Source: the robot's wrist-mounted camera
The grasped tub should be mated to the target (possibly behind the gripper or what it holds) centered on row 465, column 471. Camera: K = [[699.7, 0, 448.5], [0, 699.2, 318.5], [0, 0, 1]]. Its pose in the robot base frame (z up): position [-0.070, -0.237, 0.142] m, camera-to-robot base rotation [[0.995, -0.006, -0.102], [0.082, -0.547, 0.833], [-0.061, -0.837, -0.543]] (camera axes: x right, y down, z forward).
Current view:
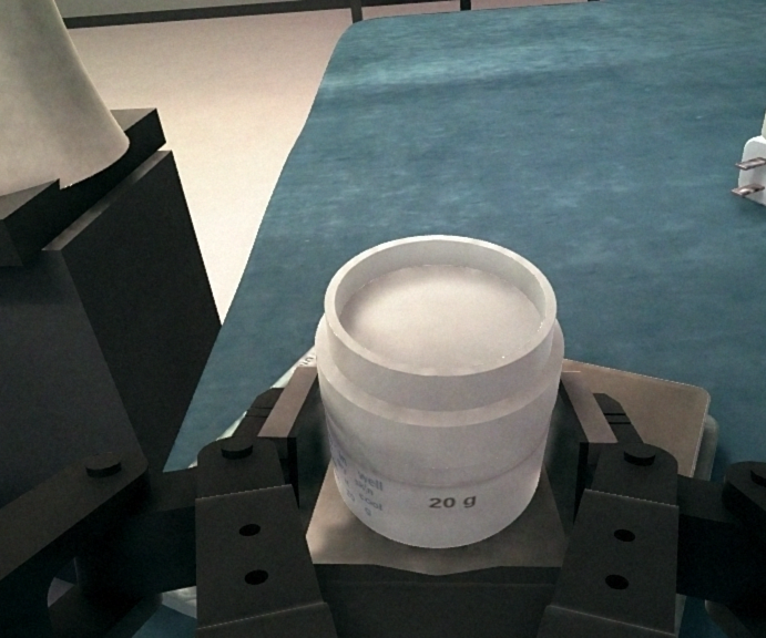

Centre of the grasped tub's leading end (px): (437, 463)
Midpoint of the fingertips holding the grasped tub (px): (438, 417)
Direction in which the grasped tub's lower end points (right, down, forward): [-0.03, 0.78, 0.63]
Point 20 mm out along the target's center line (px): (467, 402)
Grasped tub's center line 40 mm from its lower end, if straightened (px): (423, 320)
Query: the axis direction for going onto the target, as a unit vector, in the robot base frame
[0.00, 0.00, -1.00]
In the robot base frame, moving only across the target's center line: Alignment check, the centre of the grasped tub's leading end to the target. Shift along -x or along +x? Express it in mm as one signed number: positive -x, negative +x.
-7.4
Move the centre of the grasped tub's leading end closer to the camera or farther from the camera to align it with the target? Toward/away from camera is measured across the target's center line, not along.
Farther
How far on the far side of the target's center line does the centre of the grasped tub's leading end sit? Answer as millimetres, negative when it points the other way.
-5.0
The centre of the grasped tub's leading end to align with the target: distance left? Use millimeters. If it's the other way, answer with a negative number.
-8.1
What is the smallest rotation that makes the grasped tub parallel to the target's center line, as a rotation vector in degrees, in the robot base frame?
[-5, -5, 0]
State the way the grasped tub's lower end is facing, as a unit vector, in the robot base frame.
[-0.09, 0.09, -0.99]
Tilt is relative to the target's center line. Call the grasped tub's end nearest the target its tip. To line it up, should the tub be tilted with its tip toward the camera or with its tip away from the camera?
Tilt it 6° with its tip toward the camera.
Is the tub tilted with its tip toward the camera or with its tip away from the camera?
It's tilted 6° with its tip away from the camera.
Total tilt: 8 degrees
